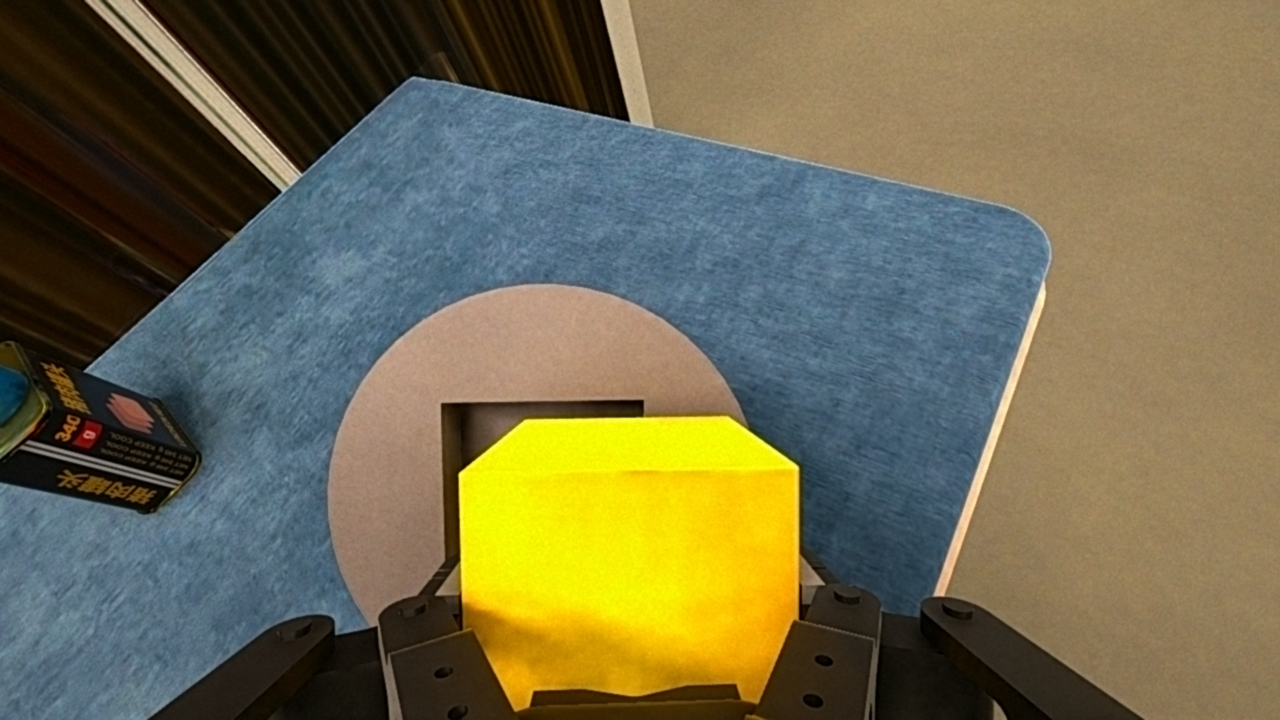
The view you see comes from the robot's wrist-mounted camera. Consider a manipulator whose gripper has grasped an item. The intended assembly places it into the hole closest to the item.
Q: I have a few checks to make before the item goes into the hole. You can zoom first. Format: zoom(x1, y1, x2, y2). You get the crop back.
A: zoom(230, 160, 790, 720)
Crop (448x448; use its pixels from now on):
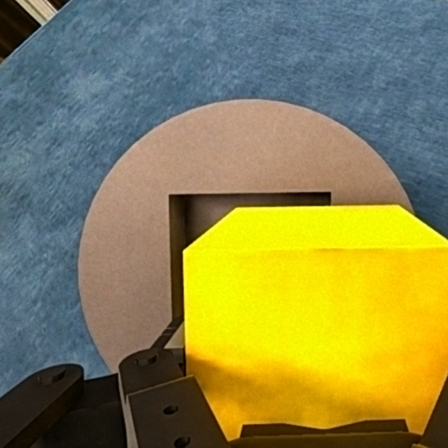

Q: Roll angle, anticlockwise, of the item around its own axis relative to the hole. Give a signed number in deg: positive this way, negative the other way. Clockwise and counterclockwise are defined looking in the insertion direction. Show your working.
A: Across its leading end, its midline runs from (237, 288) to (399, 284)
Matched to the hole, that would run from (237, 288) to (399, 284)
So it's rolled about 0°
Answer: 0

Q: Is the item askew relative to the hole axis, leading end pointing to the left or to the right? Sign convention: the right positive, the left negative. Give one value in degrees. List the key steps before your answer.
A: Leading end at (318, 286)
50 mm back along its center line: (321, 344)
If it were straight, that would be at (316, 343)
The difference has a component of 4.7 px to the right
At about 3.28 px/mm, that's 4.7 / 3.28 = 1.4 mm
Its tail end leans asin(1.4 / 50) = 2° that way, so its leading end points to the left
Answer: -2

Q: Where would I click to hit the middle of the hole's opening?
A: (251, 273)

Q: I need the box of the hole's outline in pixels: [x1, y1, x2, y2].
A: [168, 191, 333, 354]

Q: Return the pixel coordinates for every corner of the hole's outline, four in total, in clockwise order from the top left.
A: (168, 194), (331, 191), (333, 351), (172, 354)

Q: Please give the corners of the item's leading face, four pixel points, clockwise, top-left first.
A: (235, 207), (398, 204), (399, 363), (239, 368)

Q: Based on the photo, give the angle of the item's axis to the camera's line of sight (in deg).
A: 20

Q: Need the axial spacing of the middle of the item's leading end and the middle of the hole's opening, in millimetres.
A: 2.2

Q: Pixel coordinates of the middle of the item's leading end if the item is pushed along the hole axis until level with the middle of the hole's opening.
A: (319, 284)
